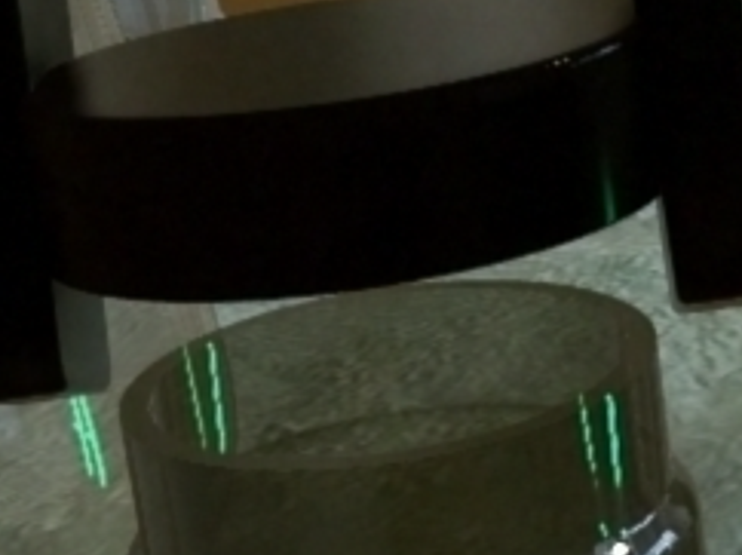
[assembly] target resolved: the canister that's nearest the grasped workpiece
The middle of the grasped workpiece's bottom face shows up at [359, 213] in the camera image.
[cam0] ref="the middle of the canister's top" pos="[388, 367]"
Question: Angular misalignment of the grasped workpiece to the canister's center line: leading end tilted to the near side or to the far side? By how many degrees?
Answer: near side, 3 degrees
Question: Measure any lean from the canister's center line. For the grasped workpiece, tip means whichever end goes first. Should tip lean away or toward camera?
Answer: away
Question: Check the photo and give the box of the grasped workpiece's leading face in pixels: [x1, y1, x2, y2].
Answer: [44, 137, 673, 305]
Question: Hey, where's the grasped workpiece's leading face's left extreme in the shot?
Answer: [43, 260]
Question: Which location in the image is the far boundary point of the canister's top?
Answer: [377, 287]
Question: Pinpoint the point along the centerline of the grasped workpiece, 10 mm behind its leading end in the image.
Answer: [339, 74]
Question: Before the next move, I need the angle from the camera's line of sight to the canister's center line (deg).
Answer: 71 degrees
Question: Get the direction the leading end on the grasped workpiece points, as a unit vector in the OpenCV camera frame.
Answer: [0.12, 0.97, 0.23]
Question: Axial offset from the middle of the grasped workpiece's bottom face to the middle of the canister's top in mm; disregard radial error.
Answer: 11.7 mm
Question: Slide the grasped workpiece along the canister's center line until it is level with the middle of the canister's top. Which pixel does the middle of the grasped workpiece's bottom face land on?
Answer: [382, 370]
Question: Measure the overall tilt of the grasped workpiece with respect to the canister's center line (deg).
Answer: 3 degrees
